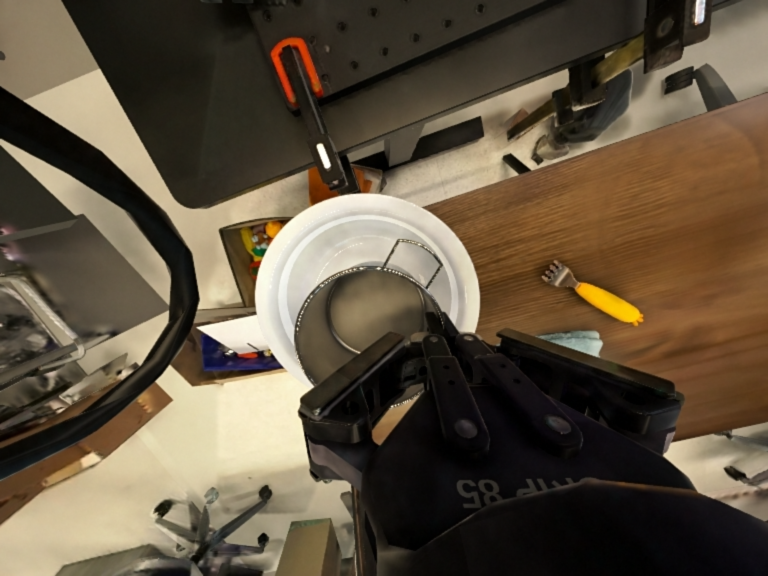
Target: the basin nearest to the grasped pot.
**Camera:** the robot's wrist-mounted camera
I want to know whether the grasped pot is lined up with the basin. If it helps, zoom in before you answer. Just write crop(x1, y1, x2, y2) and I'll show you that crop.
crop(90, 60, 500, 470)
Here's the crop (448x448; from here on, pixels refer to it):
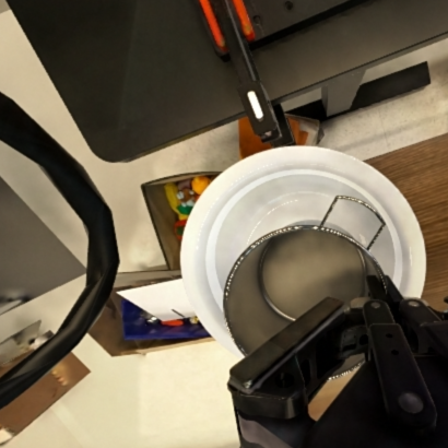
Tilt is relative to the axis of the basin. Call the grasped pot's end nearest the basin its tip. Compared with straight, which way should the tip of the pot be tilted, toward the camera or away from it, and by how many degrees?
Toward the camera, 6°
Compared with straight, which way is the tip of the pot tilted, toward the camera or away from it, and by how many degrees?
Away from the camera, 6°
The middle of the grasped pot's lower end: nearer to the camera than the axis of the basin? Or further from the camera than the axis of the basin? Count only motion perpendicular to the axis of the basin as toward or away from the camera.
nearer
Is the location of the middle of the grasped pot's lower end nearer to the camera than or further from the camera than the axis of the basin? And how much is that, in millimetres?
nearer, 4.6 mm
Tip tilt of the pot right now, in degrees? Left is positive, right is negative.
-2°
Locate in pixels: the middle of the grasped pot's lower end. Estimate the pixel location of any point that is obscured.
(312,275)
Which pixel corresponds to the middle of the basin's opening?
(302,273)
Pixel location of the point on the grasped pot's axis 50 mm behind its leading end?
(308,298)
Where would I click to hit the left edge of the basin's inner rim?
(187,258)
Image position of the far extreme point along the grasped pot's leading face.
(305,325)
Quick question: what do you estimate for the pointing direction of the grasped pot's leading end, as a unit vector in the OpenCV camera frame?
[0.02, -0.20, 0.98]
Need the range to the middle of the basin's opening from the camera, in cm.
22.4 cm
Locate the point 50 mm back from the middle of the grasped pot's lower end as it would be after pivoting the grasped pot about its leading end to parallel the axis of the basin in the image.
(309,306)
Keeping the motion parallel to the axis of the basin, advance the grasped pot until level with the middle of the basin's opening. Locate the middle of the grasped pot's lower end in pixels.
(312,270)
